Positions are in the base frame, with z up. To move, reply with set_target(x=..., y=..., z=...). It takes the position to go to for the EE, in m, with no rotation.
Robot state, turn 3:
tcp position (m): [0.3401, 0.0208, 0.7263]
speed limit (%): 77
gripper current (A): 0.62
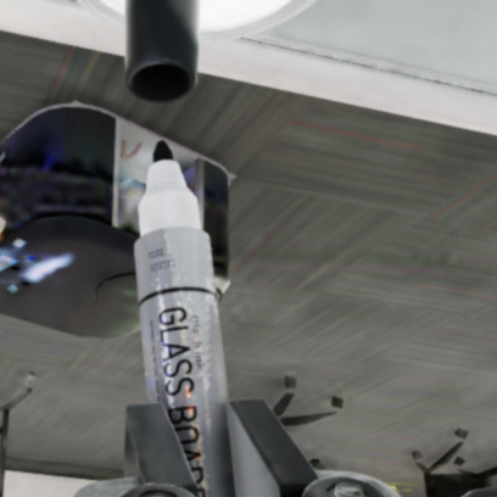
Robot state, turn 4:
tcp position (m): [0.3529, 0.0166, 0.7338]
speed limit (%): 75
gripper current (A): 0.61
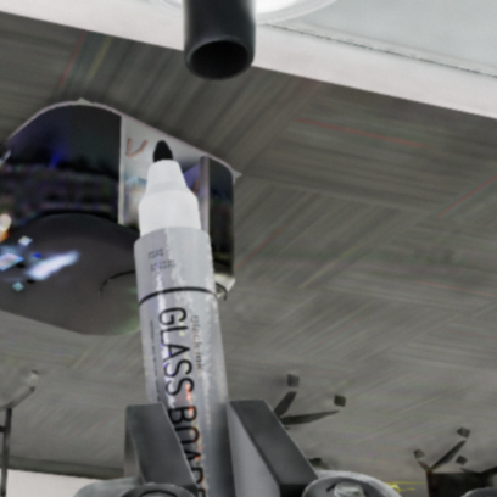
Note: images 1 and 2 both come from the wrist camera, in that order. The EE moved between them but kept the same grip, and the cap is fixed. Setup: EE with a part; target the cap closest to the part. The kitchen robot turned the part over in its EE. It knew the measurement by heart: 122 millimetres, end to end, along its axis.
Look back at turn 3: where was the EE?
[0.3401, 0.0208, 0.7263]

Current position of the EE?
[0.3529, 0.0166, 0.7338]

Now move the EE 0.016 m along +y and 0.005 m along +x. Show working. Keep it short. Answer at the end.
Now at [0.3529, 0.0166, 0.7338]
Move by [0.0050, 0.0160, 0.0000]
x: 0.3529 + 0.0050 = 0.3579
y: 0.0166 + 0.0160 = 0.0326
z: 0.7338 + 0.0000 = 0.7338
Final answer: set_target(x=0.3579, y=0.0326, z=0.7338)
